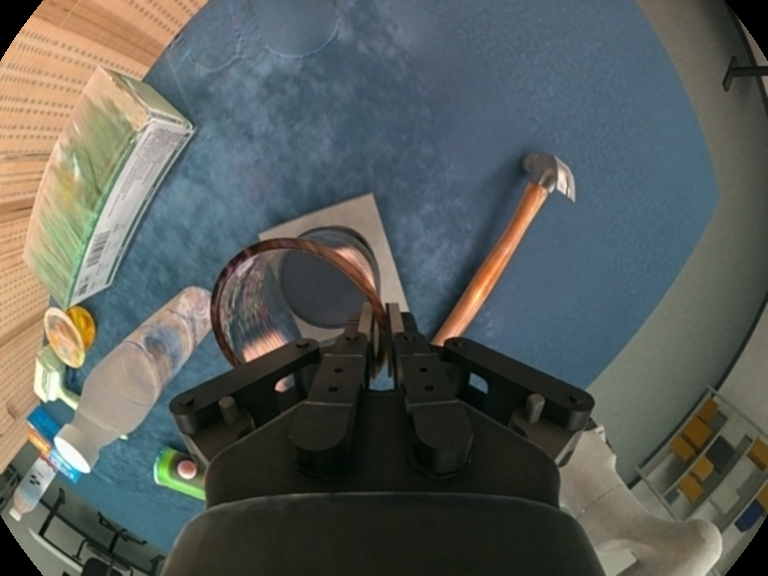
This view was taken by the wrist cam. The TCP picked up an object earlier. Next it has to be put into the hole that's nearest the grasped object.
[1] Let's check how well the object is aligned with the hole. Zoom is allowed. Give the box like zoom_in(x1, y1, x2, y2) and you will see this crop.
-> zoom_in(240, 120, 470, 350)
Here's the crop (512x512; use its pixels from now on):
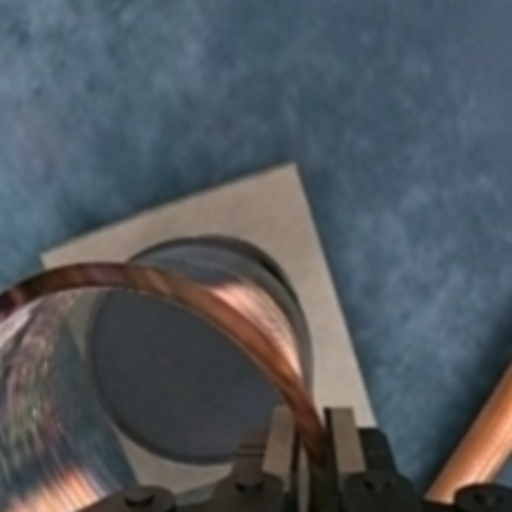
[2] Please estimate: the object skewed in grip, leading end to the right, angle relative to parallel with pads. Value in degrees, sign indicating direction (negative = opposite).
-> +2
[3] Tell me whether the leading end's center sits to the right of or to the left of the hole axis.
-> left
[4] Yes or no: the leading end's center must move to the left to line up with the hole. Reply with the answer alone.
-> no
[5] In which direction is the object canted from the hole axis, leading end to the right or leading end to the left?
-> right
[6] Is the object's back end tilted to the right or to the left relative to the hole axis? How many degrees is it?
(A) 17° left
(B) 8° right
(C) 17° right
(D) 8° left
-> D
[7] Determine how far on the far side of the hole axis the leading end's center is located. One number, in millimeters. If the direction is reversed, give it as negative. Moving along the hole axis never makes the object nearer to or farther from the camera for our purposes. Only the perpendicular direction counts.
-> -8.0
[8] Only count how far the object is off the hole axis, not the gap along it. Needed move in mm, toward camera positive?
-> -8.0 mm
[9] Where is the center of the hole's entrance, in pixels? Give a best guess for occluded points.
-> (210, 330)
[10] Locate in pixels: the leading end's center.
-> (197, 355)
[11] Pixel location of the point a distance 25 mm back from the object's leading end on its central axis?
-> (182, 376)
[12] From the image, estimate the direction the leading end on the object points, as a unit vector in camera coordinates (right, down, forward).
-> [0.02, -0.29, 0.96]
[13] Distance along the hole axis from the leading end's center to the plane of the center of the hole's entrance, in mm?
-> Unclear from this far: about 37 to 68 mm. A closer look would help.
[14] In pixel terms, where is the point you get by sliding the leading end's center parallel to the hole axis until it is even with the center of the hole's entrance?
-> (206, 311)
